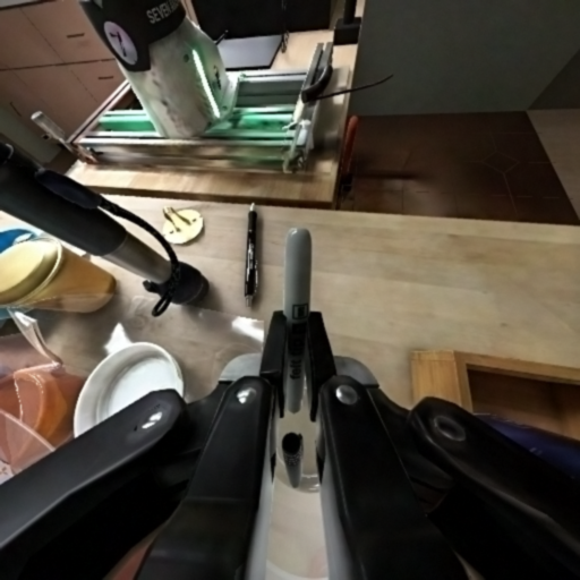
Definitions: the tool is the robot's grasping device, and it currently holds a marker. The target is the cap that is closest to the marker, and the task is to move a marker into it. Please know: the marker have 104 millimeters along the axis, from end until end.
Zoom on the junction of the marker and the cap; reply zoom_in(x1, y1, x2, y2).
zoom_in(240, 350, 360, 470)
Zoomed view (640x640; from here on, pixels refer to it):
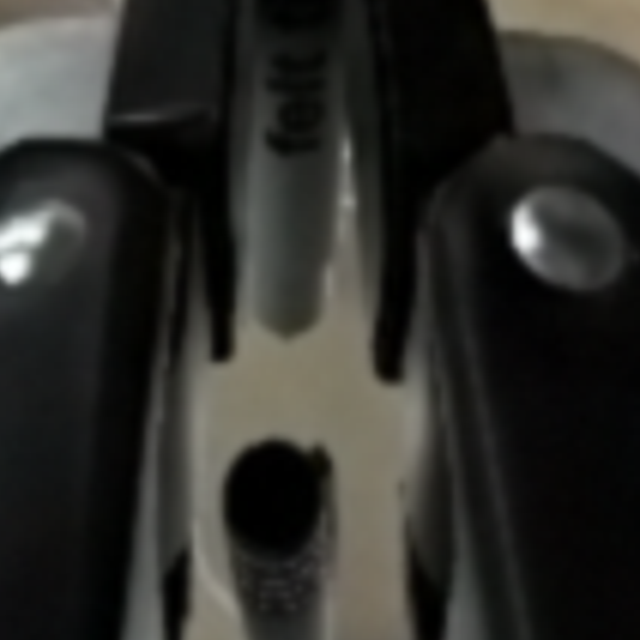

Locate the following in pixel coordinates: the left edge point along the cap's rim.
(227, 500)

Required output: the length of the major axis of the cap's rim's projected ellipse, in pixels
108 px

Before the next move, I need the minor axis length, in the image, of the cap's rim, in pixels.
89 px

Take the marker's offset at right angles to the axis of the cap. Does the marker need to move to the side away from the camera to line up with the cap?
No

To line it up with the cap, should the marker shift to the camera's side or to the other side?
the camera's side

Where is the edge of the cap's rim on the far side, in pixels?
(267, 442)

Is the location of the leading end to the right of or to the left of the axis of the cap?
Right

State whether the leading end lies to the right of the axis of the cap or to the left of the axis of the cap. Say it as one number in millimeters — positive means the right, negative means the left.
3

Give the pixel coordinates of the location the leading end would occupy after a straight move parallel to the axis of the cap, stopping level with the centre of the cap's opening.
(298, 475)

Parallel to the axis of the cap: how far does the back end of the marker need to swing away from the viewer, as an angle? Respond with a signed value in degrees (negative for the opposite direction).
-0.3

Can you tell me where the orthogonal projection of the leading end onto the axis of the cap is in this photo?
(257, 354)

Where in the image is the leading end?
(285, 335)

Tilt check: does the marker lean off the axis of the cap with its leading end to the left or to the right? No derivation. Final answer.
Left

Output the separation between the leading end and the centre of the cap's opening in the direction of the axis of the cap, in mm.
27 mm

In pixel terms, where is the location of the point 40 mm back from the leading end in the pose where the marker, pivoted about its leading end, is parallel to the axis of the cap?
(261, 64)

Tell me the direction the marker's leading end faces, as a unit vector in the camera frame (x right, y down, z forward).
[-0.01, 0.92, 0.38]
